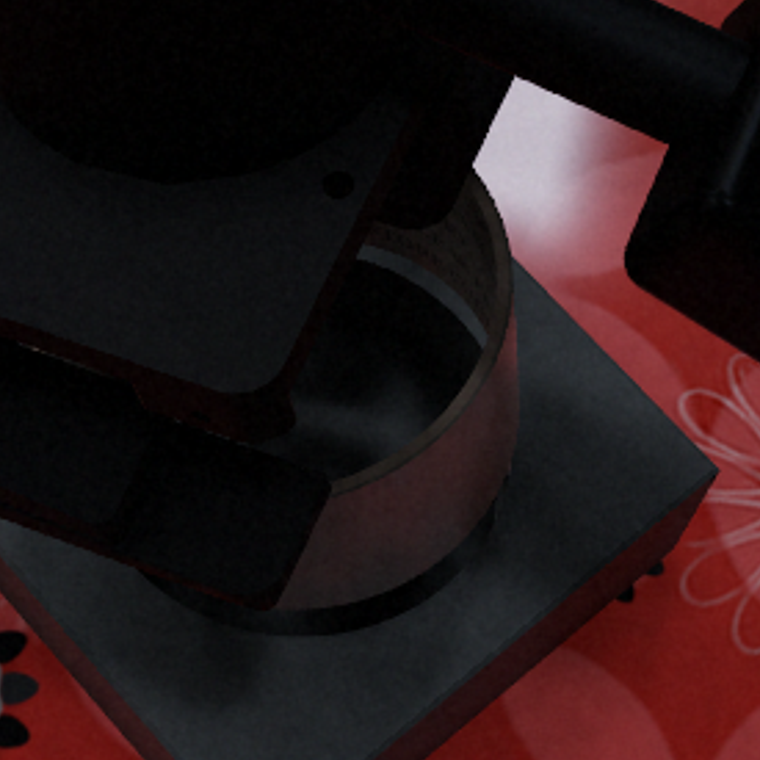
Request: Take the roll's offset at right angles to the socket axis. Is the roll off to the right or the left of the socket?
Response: It's off to the right.

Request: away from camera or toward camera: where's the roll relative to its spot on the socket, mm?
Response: away from camera, 1 mm

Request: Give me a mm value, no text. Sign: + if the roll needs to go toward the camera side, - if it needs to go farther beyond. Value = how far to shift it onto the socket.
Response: 1

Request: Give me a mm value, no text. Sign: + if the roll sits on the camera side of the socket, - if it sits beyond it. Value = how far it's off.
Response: -1

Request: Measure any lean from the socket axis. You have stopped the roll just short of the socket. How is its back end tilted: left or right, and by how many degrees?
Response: Left, 9°

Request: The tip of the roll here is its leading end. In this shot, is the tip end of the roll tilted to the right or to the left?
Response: It's tilted to the right.

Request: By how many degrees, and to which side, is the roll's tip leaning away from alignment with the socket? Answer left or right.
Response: 9 degrees, right
